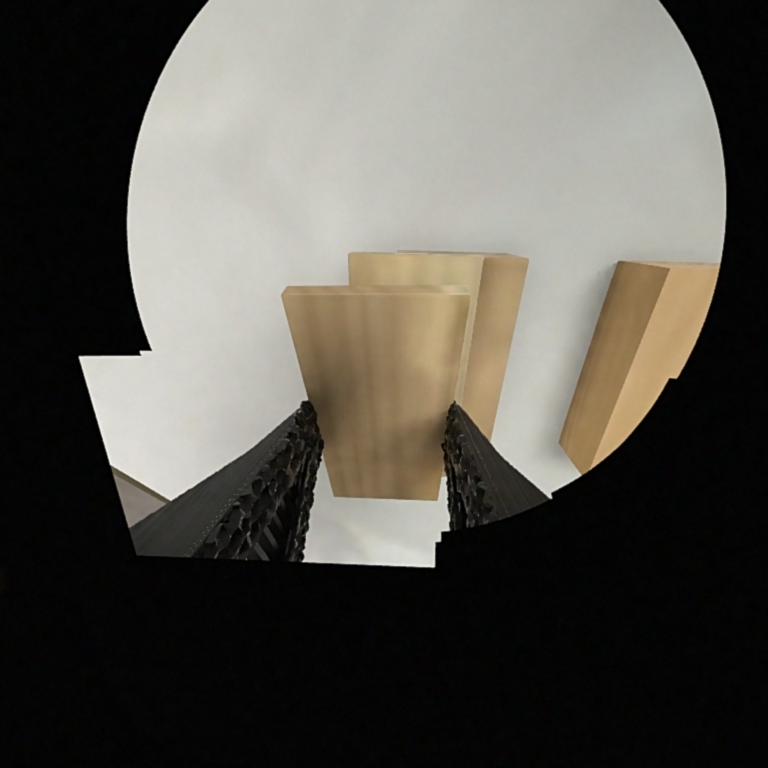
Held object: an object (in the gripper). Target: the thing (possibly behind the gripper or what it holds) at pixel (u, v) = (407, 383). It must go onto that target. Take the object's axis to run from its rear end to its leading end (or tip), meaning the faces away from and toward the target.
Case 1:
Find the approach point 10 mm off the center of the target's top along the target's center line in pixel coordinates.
(407, 394)
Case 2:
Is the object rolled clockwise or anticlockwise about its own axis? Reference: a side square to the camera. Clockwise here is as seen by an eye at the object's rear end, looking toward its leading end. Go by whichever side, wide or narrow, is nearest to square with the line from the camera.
anticlockwise
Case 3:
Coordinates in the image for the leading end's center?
(382, 415)
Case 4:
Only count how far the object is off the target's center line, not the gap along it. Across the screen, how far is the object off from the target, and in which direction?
9.3 mm to the left
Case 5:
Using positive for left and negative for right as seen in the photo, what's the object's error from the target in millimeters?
+9.3 mm
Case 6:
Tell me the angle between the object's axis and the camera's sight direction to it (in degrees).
47.1°
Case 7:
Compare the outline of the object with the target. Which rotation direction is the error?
Counterclockwise
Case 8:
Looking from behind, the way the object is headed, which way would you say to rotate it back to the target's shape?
Clockwise.
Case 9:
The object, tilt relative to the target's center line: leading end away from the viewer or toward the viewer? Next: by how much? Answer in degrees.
toward, 15.1°
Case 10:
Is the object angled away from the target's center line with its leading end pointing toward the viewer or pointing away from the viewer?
toward
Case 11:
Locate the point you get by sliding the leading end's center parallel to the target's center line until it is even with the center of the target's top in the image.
(385, 389)
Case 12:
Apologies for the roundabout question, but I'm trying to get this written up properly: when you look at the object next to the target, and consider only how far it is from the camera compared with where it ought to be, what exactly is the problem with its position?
It's too far from the camera
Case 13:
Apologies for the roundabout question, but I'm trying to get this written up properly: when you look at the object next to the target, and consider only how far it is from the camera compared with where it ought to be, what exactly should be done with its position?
Move it closer to the camera
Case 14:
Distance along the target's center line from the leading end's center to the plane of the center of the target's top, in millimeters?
20.0 mm
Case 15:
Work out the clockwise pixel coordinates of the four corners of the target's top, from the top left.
(346, 252), (485, 256), (451, 478), (353, 472)
